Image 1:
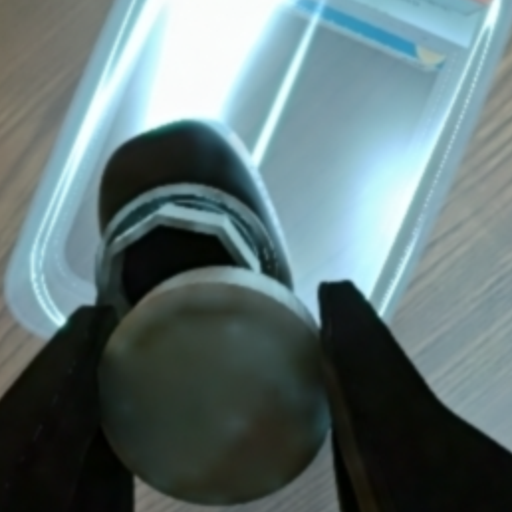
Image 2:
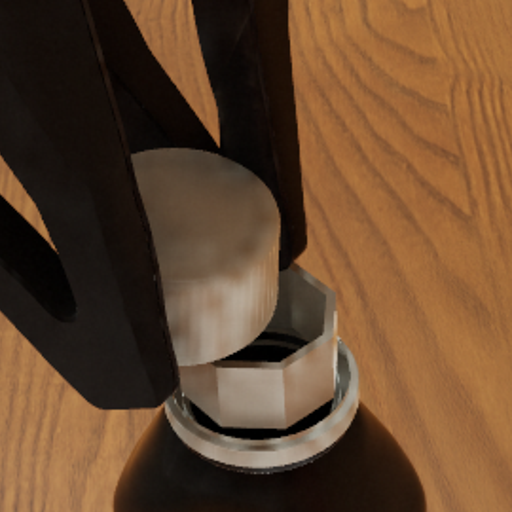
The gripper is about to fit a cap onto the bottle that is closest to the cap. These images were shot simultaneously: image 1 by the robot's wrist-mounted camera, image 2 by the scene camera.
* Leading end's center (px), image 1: [221, 370]
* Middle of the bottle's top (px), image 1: [176, 297]
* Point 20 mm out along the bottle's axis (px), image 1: [158, 337]
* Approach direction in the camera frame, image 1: [0.01, 0.03, 1.00]
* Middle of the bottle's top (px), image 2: [256, 313]
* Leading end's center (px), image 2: [174, 291]
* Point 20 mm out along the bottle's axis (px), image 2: [249, 207]
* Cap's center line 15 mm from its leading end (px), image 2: [175, 215]
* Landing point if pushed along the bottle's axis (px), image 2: [176, 310]
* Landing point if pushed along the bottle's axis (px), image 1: [222, 361]
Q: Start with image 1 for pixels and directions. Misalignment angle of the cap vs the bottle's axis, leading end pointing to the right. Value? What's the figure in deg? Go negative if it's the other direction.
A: +3
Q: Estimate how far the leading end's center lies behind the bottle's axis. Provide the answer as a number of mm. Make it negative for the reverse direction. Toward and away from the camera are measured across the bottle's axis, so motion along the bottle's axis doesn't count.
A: +7.8
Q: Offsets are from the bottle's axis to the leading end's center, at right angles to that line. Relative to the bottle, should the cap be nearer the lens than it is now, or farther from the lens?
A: Nearer
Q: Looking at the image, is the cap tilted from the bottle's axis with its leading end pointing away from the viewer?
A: Yes
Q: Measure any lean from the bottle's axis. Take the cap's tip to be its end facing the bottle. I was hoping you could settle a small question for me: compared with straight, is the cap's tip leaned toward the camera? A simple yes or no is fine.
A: No
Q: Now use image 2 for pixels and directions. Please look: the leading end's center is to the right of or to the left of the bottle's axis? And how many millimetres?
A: Left, 11.5 mm
